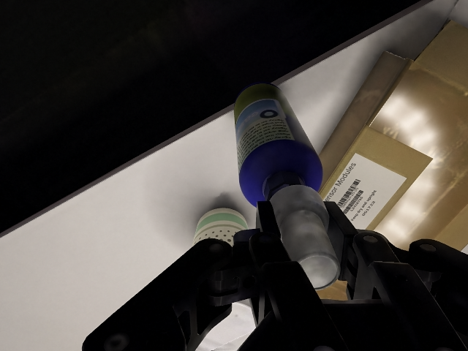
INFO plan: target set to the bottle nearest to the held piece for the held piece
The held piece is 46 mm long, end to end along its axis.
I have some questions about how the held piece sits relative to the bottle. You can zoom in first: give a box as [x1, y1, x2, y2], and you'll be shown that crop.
[240, 150, 400, 310]
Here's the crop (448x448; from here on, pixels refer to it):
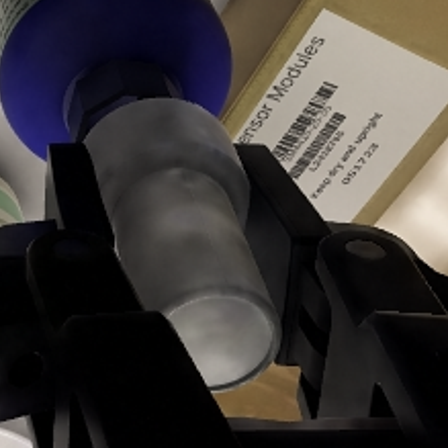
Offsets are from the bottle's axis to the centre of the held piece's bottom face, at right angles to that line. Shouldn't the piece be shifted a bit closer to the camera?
No
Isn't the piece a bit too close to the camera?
Yes
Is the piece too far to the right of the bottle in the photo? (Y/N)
Y
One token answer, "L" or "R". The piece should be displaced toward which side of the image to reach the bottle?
L
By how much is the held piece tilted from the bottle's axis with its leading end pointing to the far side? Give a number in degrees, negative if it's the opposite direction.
4
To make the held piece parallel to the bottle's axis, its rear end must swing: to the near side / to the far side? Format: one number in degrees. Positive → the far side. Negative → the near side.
4
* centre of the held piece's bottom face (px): (154, 167)
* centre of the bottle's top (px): (133, 139)
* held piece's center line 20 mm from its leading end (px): (176, 232)
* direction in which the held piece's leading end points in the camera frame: [-0.01, -0.44, 0.90]
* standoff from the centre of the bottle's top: 12.7 mm
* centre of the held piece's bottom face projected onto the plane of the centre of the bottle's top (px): (141, 128)
